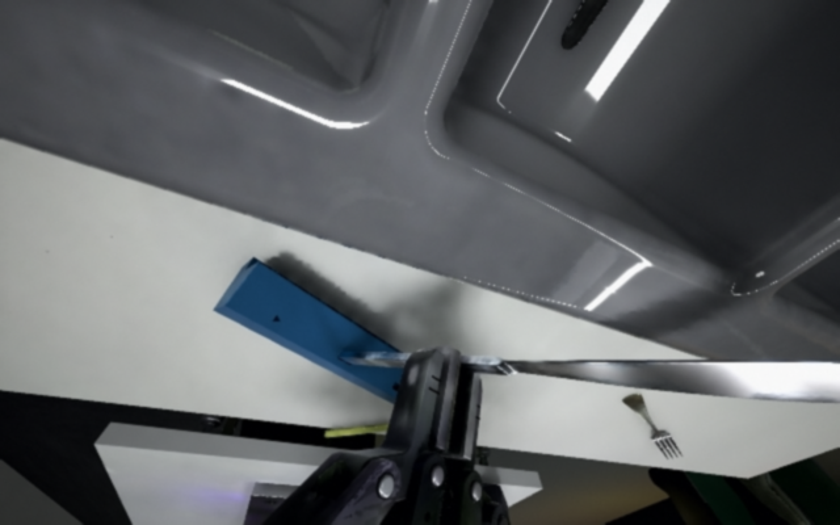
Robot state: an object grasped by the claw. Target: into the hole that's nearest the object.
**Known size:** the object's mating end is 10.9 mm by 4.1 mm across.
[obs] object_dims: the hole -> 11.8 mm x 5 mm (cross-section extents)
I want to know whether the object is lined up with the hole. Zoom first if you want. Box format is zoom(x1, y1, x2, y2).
zoom(280, 270, 420, 410)
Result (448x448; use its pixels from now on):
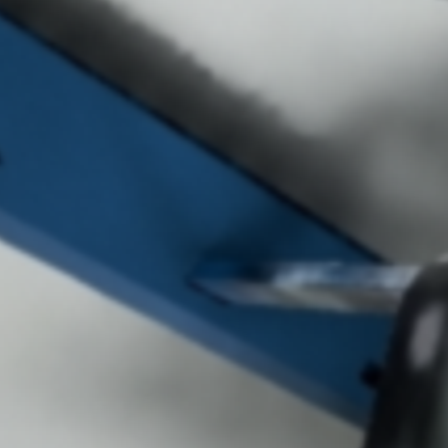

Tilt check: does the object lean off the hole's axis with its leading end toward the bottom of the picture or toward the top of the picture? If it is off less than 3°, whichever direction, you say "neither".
neither

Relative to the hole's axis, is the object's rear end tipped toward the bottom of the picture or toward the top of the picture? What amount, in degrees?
Up, 0.8°

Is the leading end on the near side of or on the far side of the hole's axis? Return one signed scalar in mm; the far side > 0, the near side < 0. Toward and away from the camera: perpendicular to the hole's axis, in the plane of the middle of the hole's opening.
-1.7

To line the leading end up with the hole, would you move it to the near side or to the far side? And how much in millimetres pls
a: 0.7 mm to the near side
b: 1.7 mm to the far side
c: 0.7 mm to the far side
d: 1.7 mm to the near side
b
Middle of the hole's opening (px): (211, 282)
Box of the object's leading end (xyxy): [184, 260, 231, 302]
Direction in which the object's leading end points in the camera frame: [-0.70, 0.20, 0.68]
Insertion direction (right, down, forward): [-0.69, 0.19, 0.69]
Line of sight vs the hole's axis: 30.6°
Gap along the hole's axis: 1.7 mm
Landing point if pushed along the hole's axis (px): (203, 280)
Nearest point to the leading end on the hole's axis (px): (215, 282)
